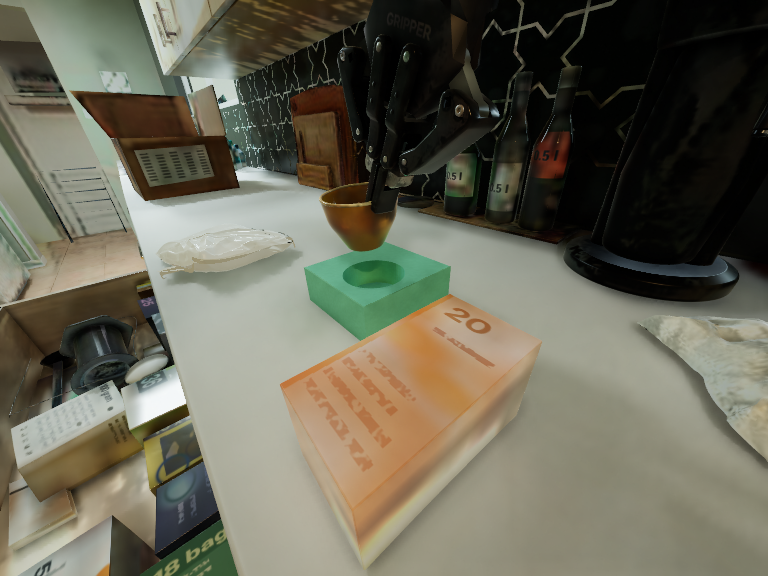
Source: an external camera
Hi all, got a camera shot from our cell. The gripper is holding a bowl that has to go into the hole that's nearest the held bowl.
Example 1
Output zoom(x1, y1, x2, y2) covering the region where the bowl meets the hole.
zoom(290, 140, 470, 320)
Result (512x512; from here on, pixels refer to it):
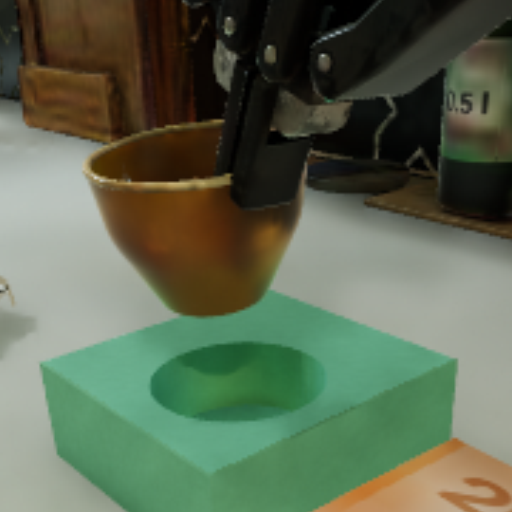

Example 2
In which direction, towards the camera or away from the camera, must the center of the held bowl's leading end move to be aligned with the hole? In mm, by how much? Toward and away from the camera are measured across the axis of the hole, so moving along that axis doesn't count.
Can't tell exactly from this view: somewhere between 4 mm towards and 7 mm away. A closer look or another angle would help.

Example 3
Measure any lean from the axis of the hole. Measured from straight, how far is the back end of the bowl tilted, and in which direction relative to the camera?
3°, toward the camera

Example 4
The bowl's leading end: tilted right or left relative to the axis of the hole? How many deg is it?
Right, 4 degrees

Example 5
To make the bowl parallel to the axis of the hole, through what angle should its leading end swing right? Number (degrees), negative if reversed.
-4
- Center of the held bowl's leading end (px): (216, 296)
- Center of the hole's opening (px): (238, 378)
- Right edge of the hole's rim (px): (326, 373)
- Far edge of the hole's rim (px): (235, 342)
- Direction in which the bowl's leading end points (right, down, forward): [0.10, 0.84, 0.54]
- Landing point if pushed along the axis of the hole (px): (222, 382)
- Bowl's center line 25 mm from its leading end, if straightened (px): (211, 226)
